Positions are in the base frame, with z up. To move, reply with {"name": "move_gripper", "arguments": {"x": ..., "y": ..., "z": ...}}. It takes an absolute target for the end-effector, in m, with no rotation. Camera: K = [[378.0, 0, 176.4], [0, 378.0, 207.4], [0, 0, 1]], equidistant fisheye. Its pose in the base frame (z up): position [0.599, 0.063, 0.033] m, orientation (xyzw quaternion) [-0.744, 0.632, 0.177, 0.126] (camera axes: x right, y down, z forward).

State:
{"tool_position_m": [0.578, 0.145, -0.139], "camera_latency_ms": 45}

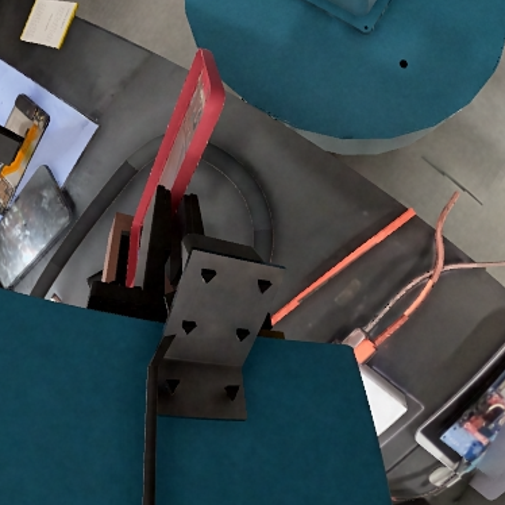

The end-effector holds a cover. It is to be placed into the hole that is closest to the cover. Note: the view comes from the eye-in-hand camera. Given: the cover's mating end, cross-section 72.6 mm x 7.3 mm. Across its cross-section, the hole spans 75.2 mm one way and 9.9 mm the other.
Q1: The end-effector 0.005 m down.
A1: {"name": "move_gripper", "arguments": {"x": 0.578, "y": 0.145, "z": -0.144}}
